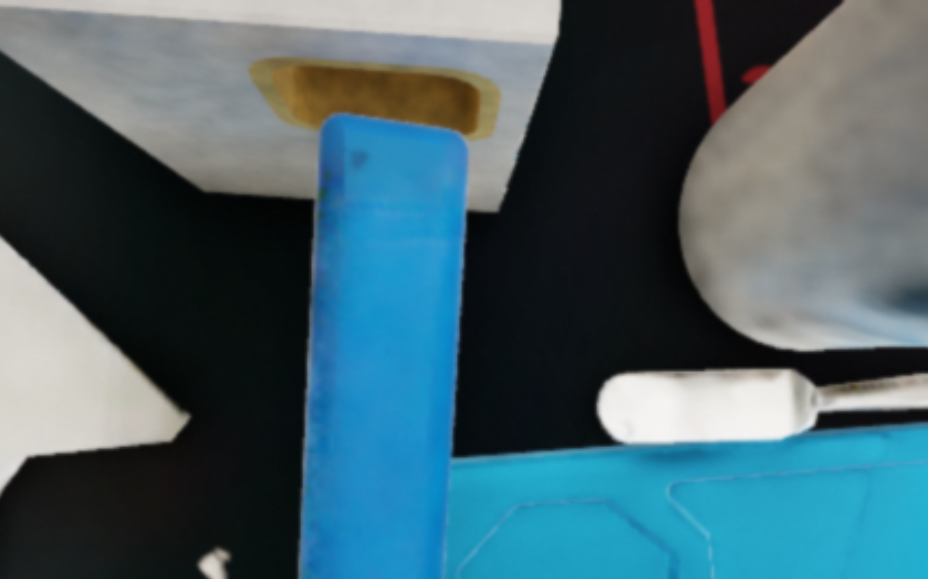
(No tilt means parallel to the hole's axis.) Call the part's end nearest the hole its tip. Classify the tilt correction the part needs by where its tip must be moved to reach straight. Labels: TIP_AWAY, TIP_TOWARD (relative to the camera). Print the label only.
TIP_TOWARD

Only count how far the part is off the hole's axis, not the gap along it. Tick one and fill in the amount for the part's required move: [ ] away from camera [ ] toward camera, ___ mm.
Away from camera, 5.2 mm

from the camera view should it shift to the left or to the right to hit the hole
to the left

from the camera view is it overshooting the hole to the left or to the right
to the right

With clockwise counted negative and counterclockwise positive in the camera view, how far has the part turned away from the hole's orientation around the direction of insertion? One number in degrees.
-7°

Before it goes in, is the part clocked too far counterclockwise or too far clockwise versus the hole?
clockwise
